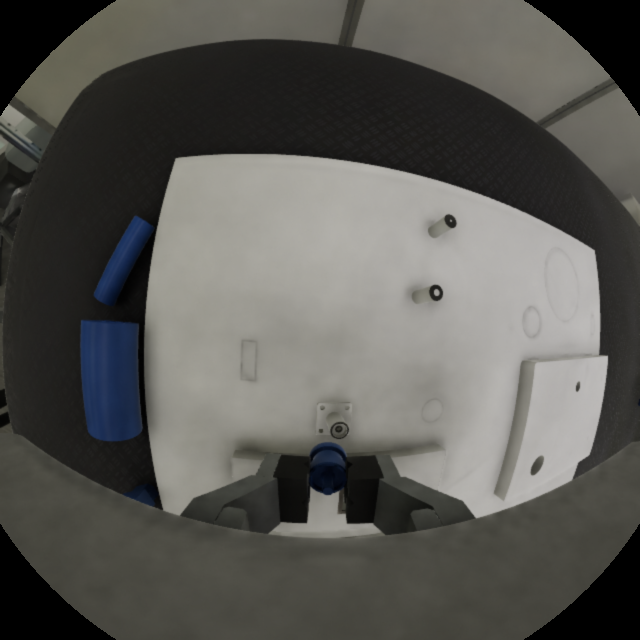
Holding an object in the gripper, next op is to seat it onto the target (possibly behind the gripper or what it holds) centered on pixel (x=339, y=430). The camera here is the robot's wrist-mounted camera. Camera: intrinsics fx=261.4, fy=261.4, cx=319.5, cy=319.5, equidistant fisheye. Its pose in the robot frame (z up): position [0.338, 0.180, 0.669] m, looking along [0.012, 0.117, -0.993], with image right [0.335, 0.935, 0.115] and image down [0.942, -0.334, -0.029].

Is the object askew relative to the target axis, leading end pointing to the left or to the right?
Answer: Right
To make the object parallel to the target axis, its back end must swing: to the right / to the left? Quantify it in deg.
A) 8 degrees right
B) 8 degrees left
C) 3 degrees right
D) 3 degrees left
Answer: A
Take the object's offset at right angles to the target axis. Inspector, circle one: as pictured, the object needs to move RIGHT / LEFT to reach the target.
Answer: Right
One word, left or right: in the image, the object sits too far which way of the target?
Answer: left
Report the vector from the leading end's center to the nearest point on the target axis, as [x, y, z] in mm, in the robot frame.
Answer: [-1.2, 8.7, 0.0]
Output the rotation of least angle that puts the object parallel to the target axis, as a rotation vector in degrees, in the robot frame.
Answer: [-8, 2, 0]
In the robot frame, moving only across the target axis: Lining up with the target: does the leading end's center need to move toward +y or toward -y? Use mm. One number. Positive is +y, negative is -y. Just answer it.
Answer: 8.7
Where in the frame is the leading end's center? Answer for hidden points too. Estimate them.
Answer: (327,458)
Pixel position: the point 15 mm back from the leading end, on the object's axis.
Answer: (327,479)
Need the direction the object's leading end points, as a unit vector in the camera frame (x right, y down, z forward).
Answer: [0.03, 0.02, 1.00]
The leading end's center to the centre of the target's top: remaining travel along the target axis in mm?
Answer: 17.2 mm
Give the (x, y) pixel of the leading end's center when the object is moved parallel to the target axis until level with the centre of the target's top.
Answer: (322,440)
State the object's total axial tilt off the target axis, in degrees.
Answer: 8
